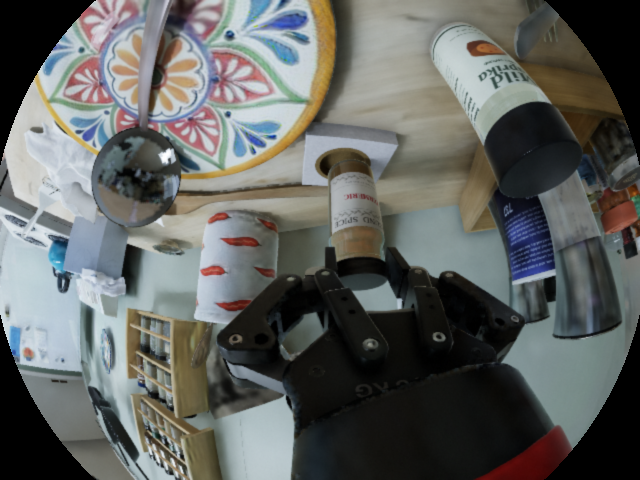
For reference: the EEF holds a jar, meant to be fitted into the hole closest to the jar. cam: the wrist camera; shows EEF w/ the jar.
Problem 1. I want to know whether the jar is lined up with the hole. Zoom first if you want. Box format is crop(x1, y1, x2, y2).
crop(260, 80, 500, 320)
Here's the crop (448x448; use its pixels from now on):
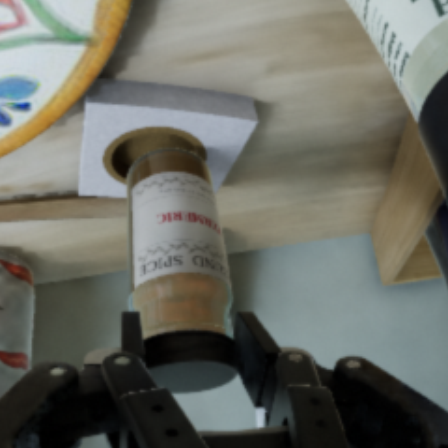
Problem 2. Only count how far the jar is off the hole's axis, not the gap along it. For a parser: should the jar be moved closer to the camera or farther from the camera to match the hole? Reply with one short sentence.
It should be moved closer to the camera.
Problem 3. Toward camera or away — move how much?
6.3 mm toward the camera.
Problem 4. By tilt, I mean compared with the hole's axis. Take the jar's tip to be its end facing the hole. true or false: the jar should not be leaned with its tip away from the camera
true
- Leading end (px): (168, 177)
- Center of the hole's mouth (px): (154, 160)
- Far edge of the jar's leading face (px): (170, 204)
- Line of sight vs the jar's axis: 45°
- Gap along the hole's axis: 7.3 mm
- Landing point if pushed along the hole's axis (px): (167, 166)
